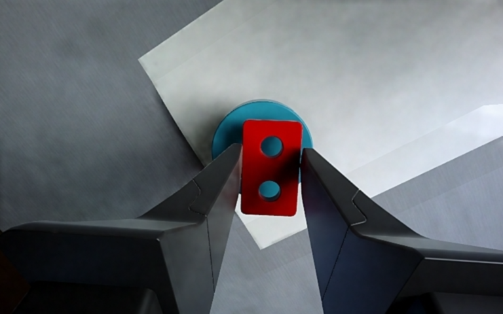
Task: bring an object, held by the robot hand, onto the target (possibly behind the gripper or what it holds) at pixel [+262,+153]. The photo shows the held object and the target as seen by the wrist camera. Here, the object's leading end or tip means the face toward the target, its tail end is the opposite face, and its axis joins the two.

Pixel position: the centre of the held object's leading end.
(269, 166)

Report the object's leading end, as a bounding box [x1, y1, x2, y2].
[241, 118, 300, 211]

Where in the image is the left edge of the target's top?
(211, 157)

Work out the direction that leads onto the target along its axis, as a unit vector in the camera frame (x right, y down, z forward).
[0.03, -0.30, 0.95]

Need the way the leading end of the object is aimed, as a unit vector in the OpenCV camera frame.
[0.03, -0.19, 0.98]

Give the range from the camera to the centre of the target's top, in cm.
13.2 cm

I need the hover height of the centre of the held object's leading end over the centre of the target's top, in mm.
11.1 mm

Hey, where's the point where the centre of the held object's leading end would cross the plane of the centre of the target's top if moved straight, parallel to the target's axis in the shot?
(269, 159)

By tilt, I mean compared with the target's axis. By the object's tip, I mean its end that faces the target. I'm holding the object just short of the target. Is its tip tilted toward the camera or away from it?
Away from the camera.

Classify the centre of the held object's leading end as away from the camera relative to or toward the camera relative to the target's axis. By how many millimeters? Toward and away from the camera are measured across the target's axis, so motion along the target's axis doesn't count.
Away, 3.2 mm

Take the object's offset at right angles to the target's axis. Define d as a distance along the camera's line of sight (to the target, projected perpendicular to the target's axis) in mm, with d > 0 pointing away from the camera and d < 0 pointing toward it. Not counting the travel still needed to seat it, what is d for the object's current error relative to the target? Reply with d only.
3.2

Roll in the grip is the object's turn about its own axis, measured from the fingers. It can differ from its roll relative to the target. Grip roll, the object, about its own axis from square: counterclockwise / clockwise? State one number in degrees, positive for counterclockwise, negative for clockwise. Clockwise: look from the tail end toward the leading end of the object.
1
